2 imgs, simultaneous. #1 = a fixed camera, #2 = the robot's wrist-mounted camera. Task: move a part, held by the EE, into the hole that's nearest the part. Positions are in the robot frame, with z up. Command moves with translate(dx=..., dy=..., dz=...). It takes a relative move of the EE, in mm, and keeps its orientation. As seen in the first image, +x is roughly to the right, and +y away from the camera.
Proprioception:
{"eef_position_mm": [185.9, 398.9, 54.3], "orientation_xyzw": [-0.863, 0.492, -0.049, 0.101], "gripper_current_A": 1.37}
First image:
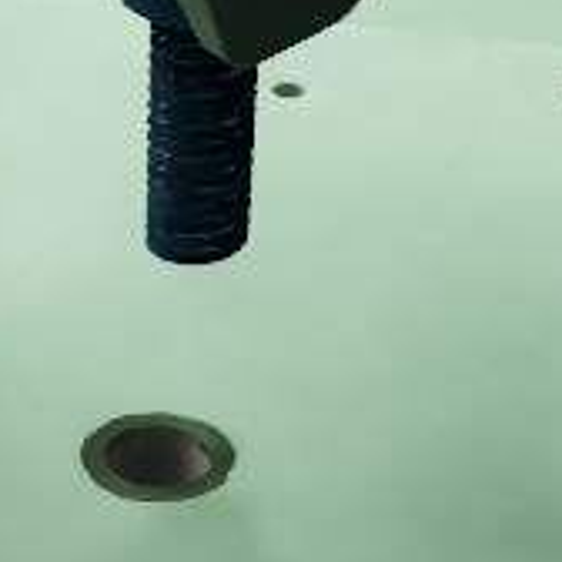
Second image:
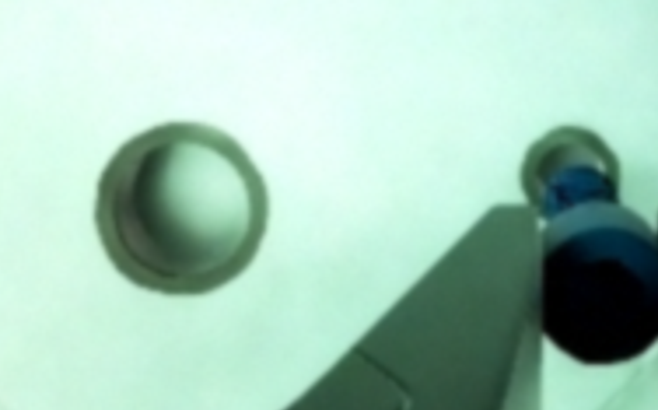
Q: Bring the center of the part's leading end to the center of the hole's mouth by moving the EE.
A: translate(dx=-1.8, dy=-1.0, dz=-19.4)

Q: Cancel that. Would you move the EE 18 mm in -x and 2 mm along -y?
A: translate(dx=-18.0, dy=-2.0, dz=0.0)
